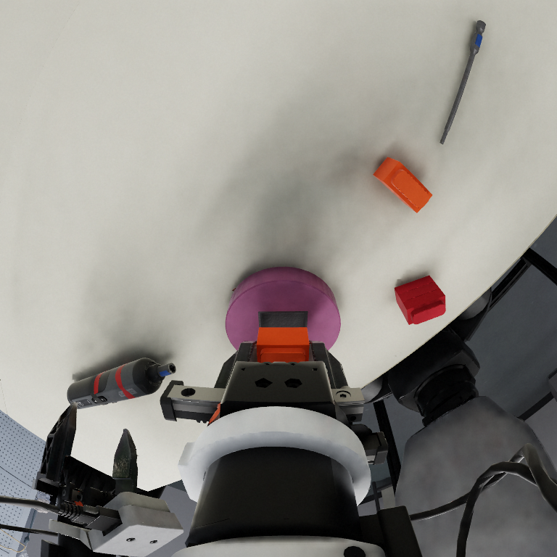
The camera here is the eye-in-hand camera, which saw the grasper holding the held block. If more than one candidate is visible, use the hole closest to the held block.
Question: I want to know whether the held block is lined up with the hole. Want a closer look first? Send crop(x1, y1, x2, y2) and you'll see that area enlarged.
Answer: crop(220, 270, 320, 370)
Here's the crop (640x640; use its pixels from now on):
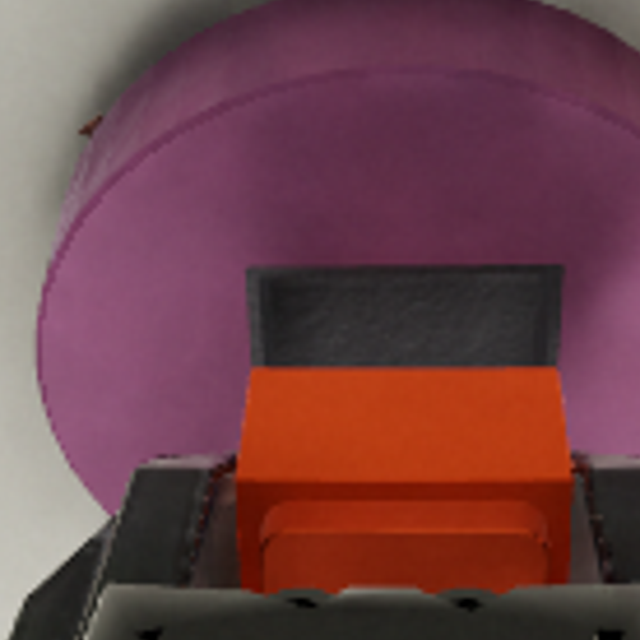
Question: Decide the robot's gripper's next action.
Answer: Tilt the held block's rear end 10 deg away from the viewer, pivoting on its leading end. Move the held block 2 mm away from the viewer. Then guide it straight in.
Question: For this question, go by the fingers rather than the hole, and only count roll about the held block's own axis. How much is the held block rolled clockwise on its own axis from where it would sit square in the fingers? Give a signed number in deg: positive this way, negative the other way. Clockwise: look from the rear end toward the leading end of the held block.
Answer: 1
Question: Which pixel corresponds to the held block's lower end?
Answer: (404, 494)
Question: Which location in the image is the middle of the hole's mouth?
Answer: (405, 385)
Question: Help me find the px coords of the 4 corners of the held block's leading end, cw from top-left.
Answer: (250, 367), (558, 367), (546, 607), (261, 608)
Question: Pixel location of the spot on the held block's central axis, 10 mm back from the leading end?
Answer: (404, 550)
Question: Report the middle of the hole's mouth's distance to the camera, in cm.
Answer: 21.1 cm
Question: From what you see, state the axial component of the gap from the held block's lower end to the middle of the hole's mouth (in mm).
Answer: 20
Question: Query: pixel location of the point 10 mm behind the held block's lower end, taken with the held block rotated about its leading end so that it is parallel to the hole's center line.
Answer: (405, 562)
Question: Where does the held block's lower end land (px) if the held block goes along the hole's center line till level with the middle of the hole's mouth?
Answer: (402, 370)
